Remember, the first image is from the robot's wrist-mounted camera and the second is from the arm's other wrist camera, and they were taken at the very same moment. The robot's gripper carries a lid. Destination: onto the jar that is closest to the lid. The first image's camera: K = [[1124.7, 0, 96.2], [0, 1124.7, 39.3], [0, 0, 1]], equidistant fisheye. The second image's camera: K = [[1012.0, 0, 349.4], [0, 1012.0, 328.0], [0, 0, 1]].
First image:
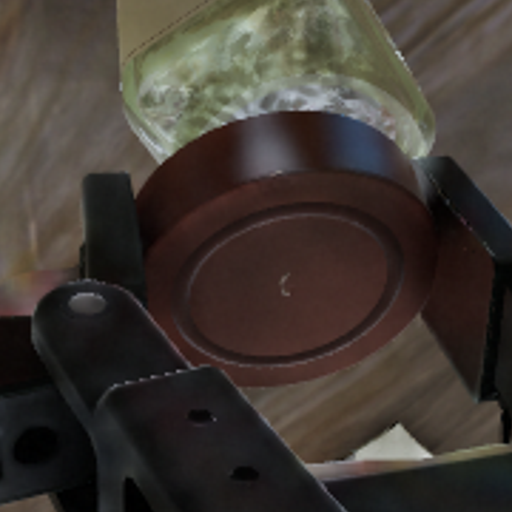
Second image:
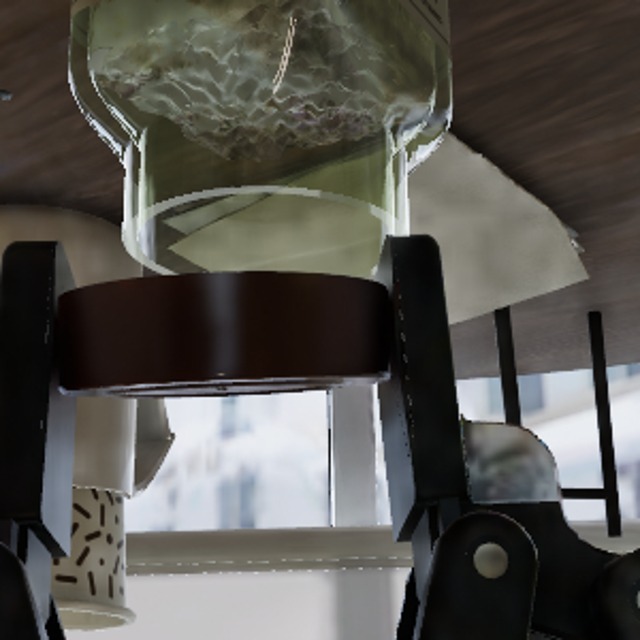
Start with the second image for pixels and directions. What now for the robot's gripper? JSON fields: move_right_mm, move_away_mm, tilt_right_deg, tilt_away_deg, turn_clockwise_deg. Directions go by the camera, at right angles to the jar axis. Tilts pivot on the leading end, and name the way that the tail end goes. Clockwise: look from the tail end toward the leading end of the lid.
{"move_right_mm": 5.7, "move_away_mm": -3.2, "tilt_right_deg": -3, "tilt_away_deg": -11, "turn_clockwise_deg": 0}
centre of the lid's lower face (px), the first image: [274, 229]
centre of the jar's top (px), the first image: [306, 187]
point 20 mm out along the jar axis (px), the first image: [330, 263]
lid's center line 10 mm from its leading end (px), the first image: [286, 278]
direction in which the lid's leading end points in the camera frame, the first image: [-0.05, -0.57, 0.82]
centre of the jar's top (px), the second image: [267, 245]
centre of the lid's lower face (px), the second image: [225, 297]
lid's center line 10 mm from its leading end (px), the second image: [227, 370]
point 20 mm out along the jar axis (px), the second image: [267, 389]
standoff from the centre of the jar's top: 6.3 mm
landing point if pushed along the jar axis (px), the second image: [225, 253]
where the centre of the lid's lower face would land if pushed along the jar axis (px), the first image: [268, 206]
